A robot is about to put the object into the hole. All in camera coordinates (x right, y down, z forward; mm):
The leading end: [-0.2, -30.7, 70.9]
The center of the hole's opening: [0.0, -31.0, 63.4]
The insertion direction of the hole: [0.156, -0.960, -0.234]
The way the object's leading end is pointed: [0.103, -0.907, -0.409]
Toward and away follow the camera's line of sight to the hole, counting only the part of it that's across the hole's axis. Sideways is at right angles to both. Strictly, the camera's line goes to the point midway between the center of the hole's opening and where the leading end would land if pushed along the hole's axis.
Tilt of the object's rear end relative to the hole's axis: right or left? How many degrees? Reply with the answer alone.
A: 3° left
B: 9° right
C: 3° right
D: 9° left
C

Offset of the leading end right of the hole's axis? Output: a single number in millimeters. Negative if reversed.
0.4

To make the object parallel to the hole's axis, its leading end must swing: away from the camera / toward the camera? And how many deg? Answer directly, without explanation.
away, 10°

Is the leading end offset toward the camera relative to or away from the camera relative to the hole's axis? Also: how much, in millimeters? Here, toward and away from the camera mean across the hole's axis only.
away, 7.2 mm
